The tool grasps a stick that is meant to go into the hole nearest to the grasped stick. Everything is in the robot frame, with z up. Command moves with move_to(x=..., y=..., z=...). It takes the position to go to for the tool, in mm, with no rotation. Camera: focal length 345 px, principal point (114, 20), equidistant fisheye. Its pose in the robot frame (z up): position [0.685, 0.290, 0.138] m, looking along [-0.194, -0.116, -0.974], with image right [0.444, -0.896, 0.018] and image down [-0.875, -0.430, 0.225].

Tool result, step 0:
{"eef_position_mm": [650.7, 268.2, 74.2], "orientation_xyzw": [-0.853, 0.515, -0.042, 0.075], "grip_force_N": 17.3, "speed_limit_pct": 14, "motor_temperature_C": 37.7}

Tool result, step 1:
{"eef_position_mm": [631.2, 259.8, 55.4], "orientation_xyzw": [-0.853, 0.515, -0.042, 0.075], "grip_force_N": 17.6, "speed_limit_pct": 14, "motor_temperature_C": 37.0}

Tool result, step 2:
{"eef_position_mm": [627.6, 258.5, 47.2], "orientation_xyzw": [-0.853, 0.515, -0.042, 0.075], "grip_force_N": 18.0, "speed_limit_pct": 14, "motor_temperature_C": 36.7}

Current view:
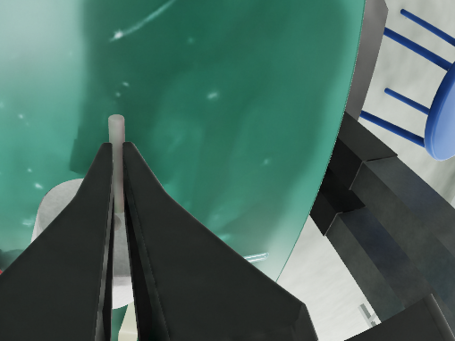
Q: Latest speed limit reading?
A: 14%
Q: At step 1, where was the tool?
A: [631.2, 259.8, 55.4]
